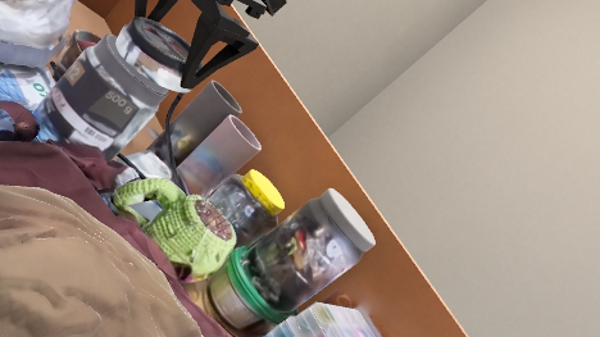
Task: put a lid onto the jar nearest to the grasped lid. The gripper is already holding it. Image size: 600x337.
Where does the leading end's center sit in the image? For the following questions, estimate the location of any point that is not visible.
[155, 65]
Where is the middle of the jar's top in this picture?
[138, 64]
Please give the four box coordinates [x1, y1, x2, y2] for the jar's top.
[104, 33, 168, 95]
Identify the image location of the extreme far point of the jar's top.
[145, 57]
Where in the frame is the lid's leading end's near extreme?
[146, 78]
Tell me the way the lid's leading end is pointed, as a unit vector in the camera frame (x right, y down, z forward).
[-0.57, 0.67, 0.47]
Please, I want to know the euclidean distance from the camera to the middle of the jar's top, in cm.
53.0 cm
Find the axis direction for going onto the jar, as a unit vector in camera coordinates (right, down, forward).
[-0.73, 0.61, 0.32]
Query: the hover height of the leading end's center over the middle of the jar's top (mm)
13.4
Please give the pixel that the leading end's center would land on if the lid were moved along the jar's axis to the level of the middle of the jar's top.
[146, 75]
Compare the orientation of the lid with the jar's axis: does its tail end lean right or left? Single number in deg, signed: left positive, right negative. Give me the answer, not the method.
12
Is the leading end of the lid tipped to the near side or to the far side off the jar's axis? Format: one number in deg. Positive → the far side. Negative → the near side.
6
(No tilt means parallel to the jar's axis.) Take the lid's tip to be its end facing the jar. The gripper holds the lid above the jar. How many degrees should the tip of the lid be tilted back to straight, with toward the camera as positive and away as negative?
+6°
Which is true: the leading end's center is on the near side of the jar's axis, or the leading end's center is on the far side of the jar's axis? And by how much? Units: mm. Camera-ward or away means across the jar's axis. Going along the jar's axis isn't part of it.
Unclear from this view: somewhere between 17.0 mm to the near side and 4.0 mm to the far side. I'd look again from closer, or from another side.
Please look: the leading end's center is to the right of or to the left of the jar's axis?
right
